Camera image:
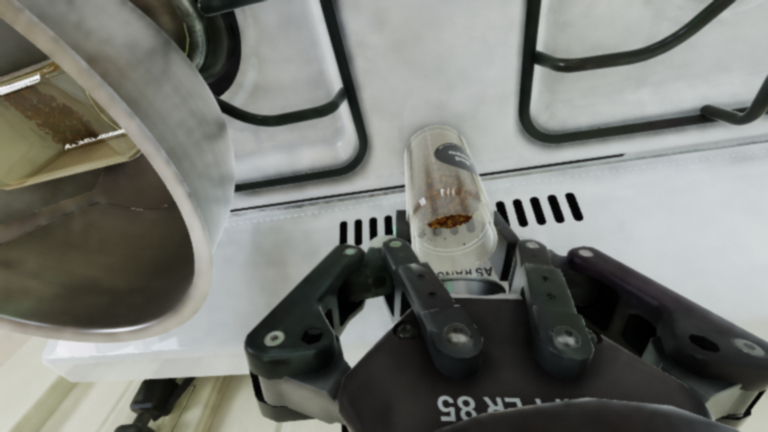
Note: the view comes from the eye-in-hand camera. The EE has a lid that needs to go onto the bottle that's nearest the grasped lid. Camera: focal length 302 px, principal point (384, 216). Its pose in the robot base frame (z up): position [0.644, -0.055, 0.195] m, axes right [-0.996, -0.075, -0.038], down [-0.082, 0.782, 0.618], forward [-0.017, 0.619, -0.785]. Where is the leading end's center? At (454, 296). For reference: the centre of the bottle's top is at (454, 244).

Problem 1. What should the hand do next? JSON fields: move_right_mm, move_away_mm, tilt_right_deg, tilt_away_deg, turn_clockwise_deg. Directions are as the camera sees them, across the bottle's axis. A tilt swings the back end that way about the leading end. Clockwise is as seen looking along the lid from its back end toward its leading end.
{"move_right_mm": 4.4, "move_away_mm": -19.8, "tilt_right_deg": 3, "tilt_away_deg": -13, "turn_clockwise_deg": 0}
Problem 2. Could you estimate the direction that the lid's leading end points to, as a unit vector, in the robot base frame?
[0.03, -0.23, -0.97]
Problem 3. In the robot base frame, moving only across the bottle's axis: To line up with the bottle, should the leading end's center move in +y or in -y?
-y
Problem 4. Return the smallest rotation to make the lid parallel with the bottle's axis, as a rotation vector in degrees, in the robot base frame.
[14, 1, 0]
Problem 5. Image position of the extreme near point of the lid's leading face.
(448, 274)
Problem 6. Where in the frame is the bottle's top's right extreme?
(498, 237)
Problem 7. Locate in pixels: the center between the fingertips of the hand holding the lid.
(444, 225)
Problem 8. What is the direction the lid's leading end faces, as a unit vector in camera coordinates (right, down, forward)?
[0.03, -0.79, 0.62]
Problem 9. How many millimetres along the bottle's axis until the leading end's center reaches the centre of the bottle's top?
13.8 mm
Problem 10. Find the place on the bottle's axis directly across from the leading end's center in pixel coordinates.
(458, 267)
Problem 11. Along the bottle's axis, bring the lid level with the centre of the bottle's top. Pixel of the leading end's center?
(450, 274)
